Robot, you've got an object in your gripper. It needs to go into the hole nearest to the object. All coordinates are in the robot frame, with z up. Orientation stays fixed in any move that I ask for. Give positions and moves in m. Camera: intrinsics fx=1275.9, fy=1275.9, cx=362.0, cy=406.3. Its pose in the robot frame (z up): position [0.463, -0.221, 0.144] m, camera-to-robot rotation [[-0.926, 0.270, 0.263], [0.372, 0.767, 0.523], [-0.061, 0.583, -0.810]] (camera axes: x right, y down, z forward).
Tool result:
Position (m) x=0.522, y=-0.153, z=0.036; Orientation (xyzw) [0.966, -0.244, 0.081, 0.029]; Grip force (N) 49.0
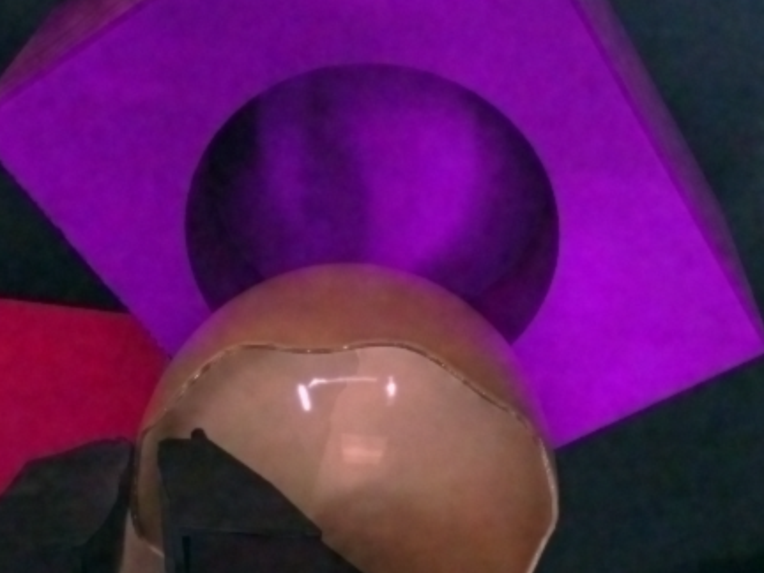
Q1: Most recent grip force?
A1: 49.0 N
